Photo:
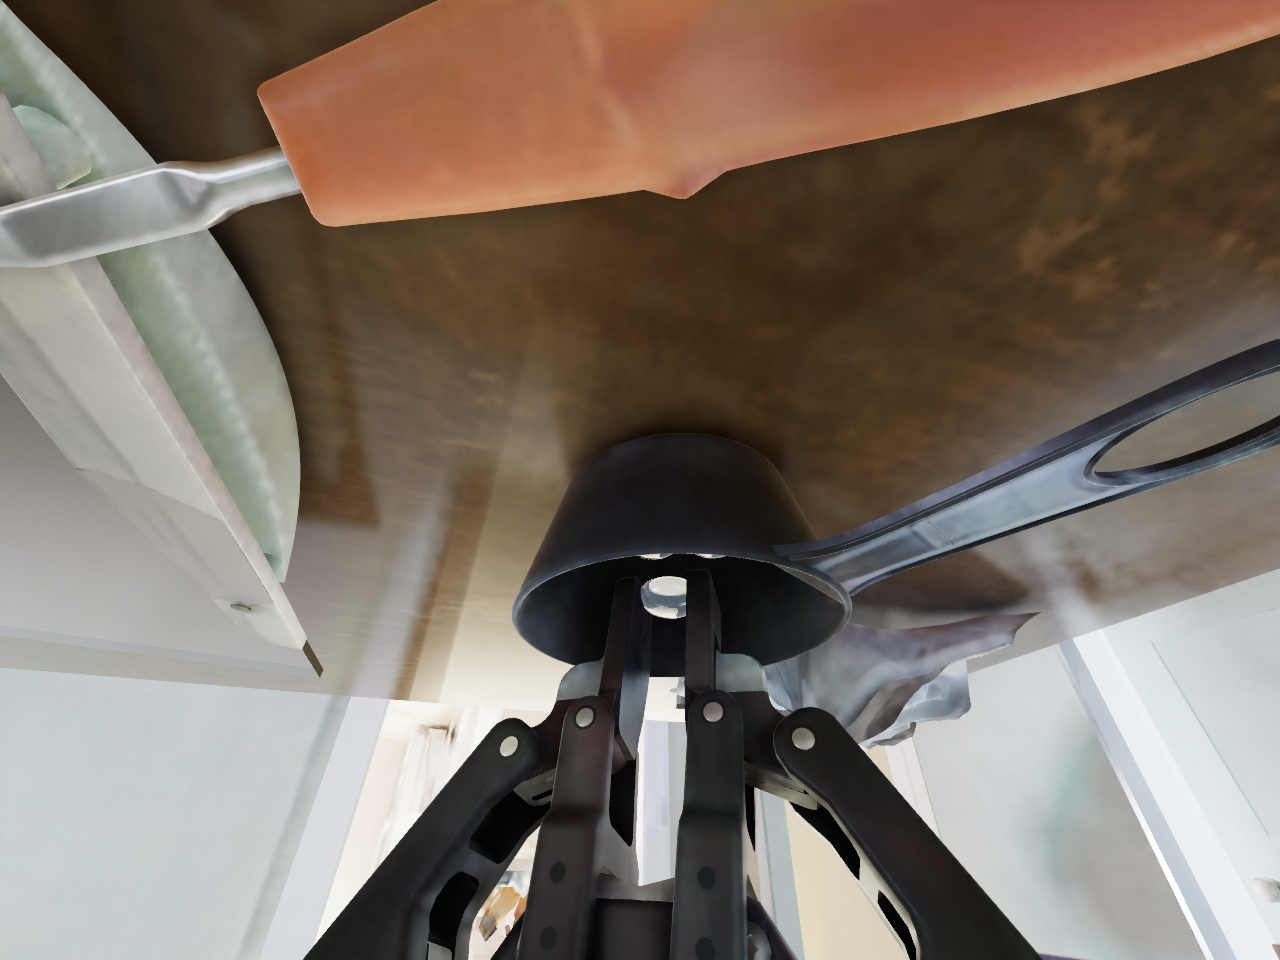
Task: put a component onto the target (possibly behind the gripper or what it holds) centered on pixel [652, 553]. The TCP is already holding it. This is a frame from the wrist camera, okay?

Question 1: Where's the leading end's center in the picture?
(669, 586)

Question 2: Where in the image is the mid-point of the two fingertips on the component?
(669, 593)

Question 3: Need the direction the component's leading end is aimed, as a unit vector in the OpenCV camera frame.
[0.04, -0.79, 0.62]

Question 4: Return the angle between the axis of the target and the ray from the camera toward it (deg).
62

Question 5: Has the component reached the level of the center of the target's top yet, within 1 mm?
No

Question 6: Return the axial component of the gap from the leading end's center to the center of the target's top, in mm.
12.8

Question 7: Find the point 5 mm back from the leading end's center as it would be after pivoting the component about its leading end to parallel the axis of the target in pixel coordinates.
(669, 601)

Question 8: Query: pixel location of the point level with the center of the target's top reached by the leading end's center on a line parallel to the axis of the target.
(668, 550)

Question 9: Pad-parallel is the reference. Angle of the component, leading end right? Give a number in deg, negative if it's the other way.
0

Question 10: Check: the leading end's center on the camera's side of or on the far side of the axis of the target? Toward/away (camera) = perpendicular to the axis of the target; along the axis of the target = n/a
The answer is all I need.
Camera's side

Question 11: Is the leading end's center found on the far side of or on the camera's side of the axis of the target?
Camera's side

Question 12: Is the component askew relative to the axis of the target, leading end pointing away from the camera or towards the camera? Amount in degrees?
1° away
